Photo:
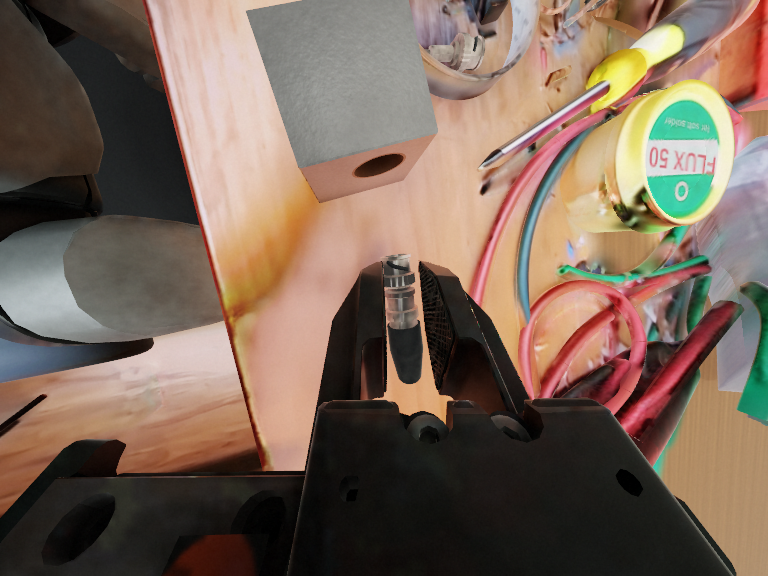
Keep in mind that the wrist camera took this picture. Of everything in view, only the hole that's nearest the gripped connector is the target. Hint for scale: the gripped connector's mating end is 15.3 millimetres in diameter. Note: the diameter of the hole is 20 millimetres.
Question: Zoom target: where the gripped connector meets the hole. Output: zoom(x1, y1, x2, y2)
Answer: zoom(210, 40, 560, 390)
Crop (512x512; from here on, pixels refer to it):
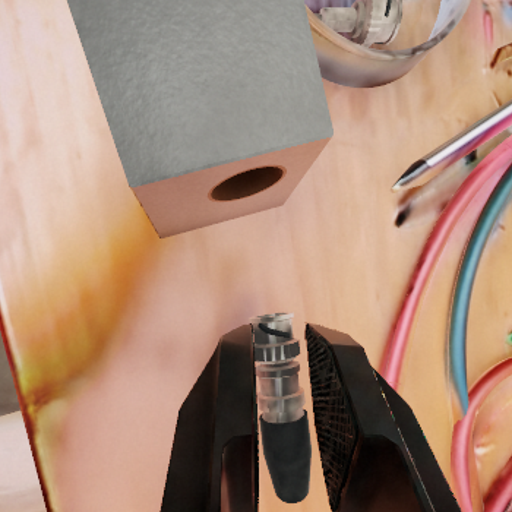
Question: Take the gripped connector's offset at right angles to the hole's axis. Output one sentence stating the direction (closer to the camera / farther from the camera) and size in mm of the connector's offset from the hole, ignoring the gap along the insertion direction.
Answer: The connector is 2.7 mm farther from the camera.
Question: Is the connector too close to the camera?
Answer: No.
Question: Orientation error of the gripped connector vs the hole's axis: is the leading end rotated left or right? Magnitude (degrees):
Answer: right, 9 deg
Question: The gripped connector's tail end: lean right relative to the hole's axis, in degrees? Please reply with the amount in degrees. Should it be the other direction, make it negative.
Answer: -9
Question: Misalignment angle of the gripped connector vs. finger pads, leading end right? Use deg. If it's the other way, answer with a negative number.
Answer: -8
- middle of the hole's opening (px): (246,185)
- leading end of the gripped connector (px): (271,315)
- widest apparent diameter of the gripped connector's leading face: 44 px
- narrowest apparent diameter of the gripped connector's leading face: 3 px
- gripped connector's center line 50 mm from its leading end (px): (289,469)
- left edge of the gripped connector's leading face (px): (249,318)
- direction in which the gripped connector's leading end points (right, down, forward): [-0.13, -0.97, -0.20]
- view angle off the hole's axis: 73 deg
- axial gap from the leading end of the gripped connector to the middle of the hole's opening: 35.1 mm
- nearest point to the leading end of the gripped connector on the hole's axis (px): (282,312)
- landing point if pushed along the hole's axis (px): (236,192)
